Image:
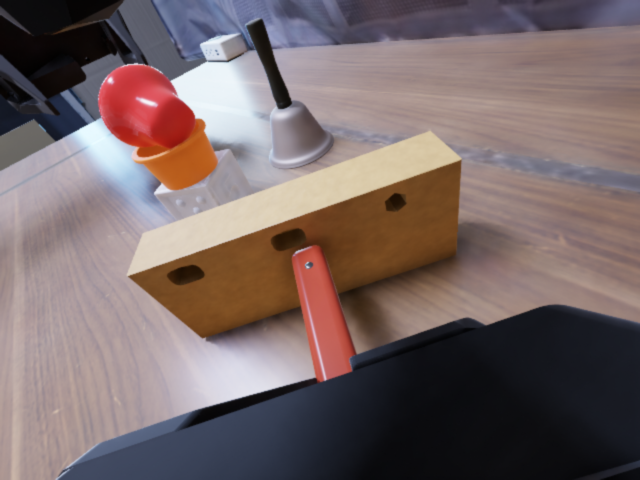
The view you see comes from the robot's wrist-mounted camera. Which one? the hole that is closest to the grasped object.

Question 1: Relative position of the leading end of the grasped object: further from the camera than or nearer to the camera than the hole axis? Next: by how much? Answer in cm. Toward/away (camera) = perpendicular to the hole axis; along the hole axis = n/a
0.84 cm further
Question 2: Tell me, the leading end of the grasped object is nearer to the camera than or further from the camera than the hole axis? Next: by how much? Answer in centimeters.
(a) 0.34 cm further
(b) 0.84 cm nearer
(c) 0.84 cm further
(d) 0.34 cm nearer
c
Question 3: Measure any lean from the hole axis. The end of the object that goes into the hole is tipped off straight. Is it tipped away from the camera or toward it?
toward
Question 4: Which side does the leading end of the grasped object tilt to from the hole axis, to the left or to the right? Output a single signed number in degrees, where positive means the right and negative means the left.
-2
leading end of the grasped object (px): (307, 251)
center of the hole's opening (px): (288, 239)
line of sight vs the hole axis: 42°
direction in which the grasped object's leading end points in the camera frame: [-0.22, -0.68, 0.70]
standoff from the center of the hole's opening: 0.26 cm
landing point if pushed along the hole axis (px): (306, 248)
